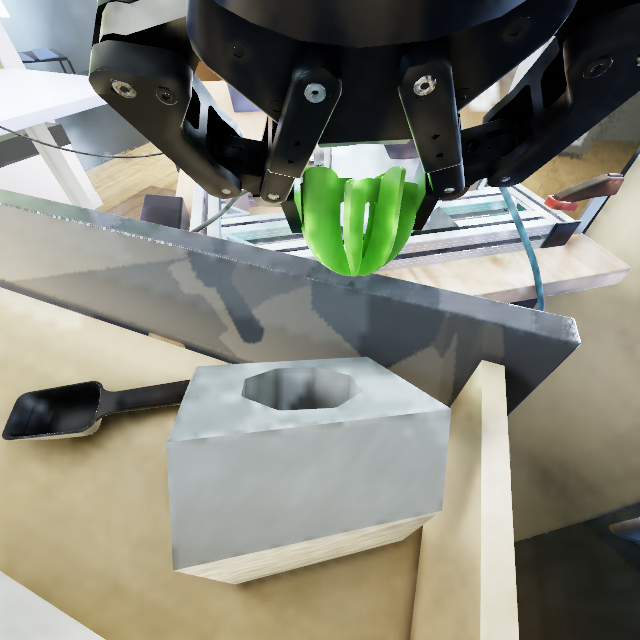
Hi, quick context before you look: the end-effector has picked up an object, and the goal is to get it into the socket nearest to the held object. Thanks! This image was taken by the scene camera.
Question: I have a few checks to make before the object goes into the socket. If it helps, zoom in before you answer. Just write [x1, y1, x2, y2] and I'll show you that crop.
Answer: [190, 200, 530, 540]
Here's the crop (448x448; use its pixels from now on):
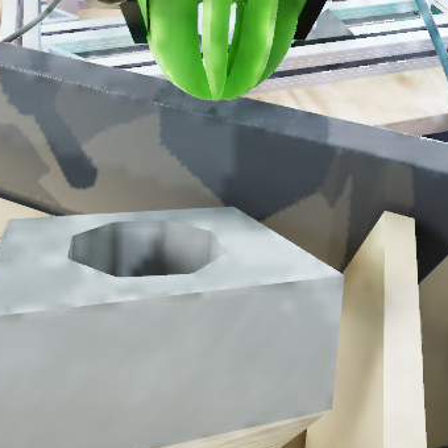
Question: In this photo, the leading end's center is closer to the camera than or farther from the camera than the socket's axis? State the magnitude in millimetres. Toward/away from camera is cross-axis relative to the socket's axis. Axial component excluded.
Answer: Farther, 24.6 mm
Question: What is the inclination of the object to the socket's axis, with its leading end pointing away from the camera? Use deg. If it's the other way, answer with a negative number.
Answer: 14
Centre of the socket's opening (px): (146, 243)
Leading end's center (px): (214, 98)
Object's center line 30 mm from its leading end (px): (218, 22)
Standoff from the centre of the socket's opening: 54.4 mm
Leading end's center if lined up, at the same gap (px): (148, 97)
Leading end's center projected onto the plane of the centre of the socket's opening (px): (209, 225)
